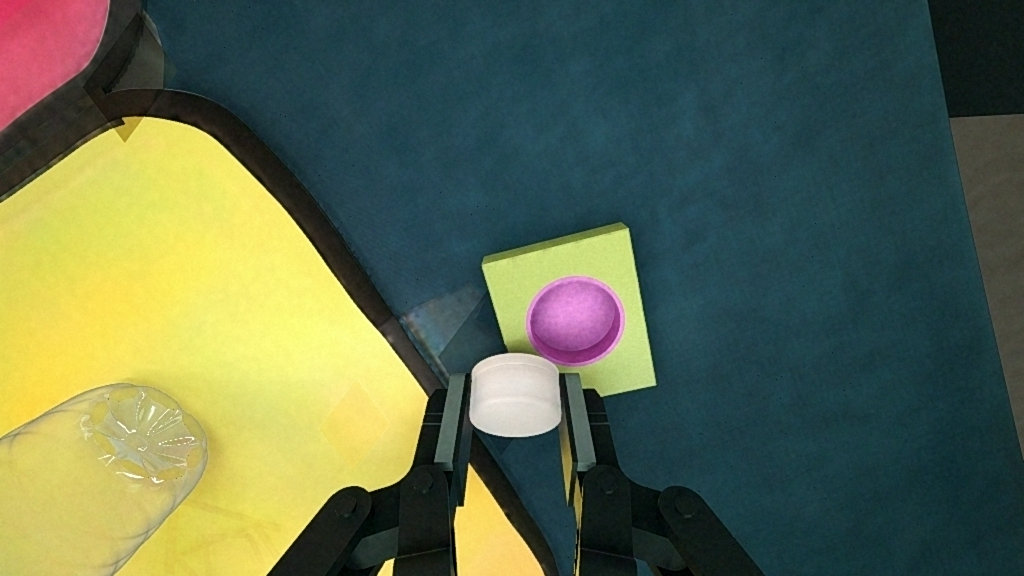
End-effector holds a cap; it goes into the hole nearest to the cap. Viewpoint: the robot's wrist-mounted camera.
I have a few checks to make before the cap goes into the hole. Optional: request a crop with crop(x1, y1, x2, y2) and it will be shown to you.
crop(390, 180, 700, 490)
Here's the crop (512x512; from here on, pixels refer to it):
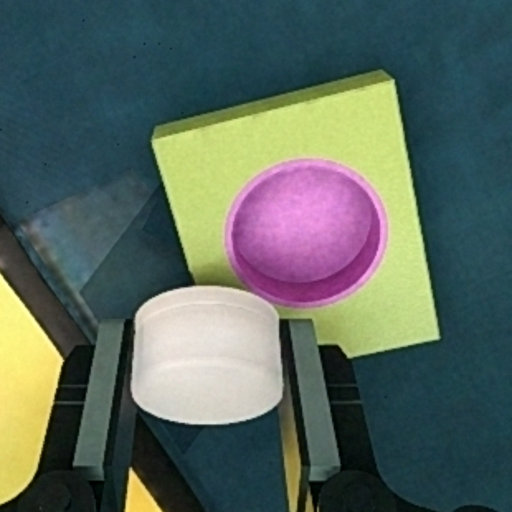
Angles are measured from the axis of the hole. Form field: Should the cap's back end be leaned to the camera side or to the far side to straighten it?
The back end should be leaned 31° to the camera side.
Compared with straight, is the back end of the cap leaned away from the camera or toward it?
Away from the camera
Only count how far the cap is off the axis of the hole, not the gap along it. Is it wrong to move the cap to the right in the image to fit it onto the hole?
No
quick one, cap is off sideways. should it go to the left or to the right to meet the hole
to the right
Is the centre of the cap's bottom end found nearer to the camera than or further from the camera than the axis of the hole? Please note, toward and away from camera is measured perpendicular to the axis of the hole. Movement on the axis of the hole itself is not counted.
further
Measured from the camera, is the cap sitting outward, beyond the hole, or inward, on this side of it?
Outward
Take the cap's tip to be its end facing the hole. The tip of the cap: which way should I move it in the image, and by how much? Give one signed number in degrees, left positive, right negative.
3°
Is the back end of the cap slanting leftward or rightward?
It slants leftward.
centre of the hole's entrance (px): (305, 236)
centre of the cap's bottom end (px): (207, 323)
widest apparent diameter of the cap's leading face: 145 px
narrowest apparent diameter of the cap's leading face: 71 px
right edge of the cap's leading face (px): (279, 319)
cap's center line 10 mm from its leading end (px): (207, 365)
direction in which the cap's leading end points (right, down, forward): [0.00, -0.77, 0.64]
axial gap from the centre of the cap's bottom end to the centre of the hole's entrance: 14.0 mm
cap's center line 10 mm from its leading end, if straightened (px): (206, 348)
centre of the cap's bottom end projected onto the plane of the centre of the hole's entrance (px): (207, 293)
